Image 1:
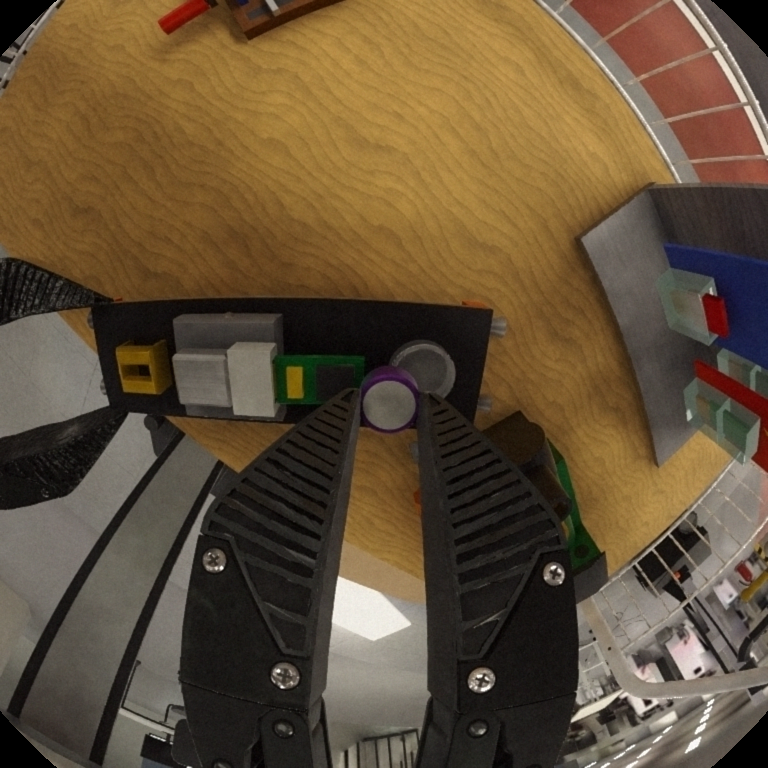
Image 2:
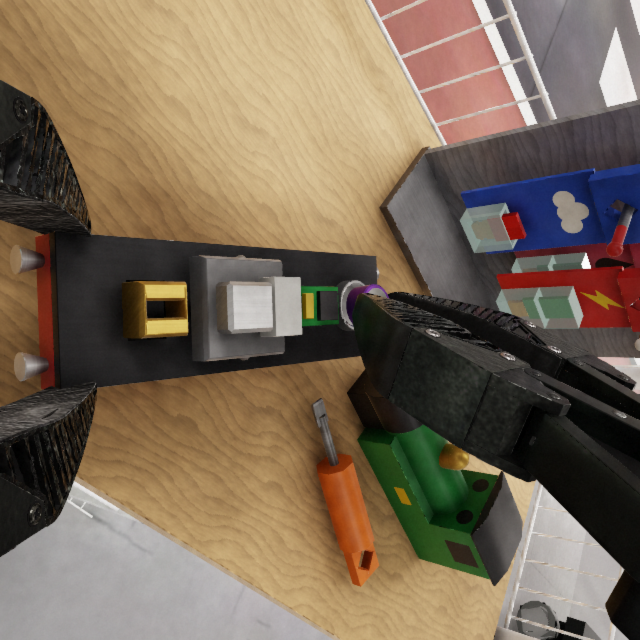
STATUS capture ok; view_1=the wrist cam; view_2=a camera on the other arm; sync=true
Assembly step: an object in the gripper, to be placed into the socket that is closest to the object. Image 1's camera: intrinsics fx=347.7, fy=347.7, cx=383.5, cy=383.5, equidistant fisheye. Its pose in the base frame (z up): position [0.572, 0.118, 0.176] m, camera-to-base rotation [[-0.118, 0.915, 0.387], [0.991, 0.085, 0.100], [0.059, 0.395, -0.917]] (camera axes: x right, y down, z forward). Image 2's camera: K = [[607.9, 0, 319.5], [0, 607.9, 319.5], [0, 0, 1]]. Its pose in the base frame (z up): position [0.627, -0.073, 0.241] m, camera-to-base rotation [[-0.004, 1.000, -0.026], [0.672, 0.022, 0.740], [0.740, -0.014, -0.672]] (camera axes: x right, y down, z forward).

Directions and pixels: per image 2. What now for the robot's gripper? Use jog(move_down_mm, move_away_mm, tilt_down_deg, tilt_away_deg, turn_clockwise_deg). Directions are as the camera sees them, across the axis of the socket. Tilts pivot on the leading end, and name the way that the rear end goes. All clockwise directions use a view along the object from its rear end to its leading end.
jog(-1.2, 12.2, 5, 4, 0)
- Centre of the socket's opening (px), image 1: (422, 377)
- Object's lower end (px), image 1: (388, 393)
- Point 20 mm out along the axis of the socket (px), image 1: (433, 403)
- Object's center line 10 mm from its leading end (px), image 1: (389, 405)
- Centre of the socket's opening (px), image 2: (356, 305)
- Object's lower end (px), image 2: (359, 307)
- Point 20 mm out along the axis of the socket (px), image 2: (392, 303)
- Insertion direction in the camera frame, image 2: [-0.74, 0.01, 0.67]
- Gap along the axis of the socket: 11.5 mm
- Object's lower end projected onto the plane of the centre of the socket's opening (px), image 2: (339, 308)
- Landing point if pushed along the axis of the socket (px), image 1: (386, 379)
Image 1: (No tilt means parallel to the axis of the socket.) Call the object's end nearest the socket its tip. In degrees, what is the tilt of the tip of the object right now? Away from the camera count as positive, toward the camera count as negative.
+5.8°
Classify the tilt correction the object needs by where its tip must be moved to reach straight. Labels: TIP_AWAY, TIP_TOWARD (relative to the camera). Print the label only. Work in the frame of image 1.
TIP_TOWARD
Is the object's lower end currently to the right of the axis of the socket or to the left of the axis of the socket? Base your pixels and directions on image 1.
Left
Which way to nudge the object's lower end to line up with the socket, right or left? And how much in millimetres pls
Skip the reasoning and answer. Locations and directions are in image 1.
Right, 11.9 mm
